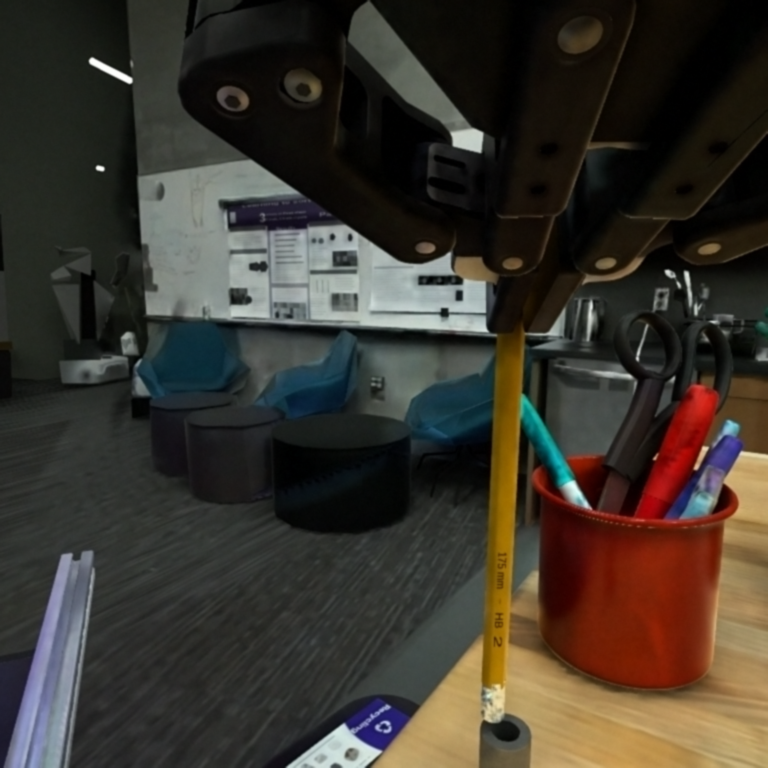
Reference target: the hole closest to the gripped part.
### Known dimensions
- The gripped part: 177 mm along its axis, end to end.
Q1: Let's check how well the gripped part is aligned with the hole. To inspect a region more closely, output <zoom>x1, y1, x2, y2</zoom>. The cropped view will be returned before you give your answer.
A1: <zoom>420, 638, 550, 768</zoom>
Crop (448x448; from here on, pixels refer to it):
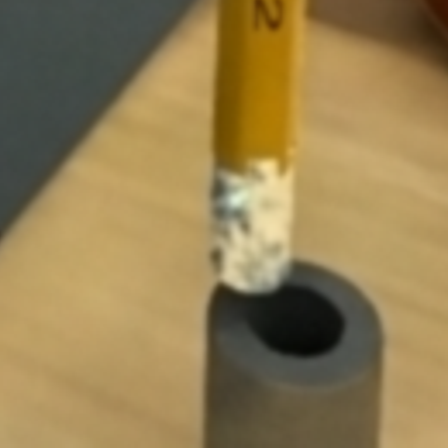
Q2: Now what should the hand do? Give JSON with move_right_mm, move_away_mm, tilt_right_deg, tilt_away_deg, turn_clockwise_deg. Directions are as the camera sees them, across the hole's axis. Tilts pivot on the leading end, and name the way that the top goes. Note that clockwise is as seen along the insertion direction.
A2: {"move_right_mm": 4.3, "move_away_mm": -1.6, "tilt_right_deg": -1, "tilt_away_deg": 1, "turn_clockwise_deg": 0}
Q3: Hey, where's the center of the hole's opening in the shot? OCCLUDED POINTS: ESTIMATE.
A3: (294, 319)
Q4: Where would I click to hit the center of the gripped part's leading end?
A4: (249, 263)
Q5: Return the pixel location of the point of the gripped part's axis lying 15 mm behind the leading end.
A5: (256, 124)
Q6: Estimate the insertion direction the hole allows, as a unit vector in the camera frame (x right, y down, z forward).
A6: [0.01, 0.98, 0.18]
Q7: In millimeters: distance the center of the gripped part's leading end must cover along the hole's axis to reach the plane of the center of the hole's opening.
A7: 4 mm
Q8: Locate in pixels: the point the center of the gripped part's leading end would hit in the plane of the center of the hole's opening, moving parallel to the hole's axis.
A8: (248, 300)
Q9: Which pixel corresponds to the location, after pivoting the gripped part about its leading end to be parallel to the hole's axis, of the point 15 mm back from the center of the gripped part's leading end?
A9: (254, 122)
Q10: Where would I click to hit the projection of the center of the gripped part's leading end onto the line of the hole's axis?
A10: (295, 282)
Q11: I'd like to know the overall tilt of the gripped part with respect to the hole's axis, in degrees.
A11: 2 deg
